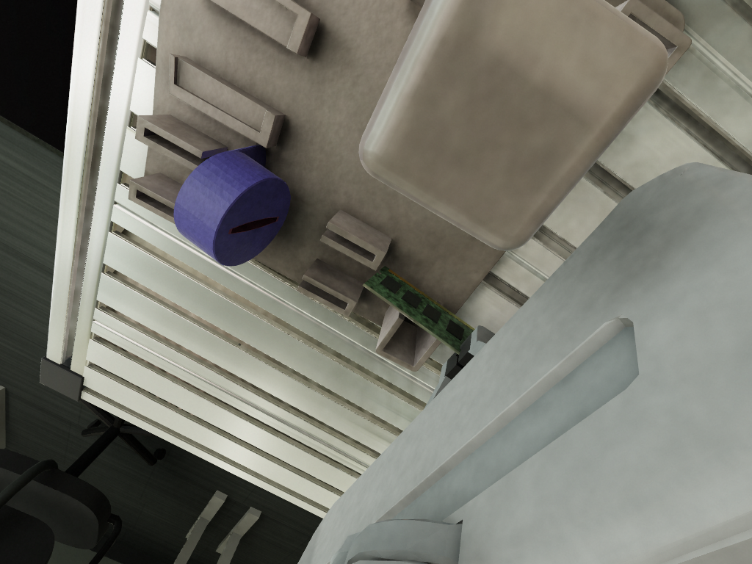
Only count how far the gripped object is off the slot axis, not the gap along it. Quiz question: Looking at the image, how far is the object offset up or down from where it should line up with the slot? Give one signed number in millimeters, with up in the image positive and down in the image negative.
+15 mm

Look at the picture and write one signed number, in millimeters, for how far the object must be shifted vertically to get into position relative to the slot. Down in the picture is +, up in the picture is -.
+15 mm

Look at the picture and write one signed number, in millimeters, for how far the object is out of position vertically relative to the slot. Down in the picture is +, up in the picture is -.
-15 mm

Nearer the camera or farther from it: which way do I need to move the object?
Nearer the camera.

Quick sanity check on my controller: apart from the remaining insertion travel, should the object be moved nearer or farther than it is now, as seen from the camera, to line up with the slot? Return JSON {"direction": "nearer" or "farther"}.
{"direction": "nearer"}
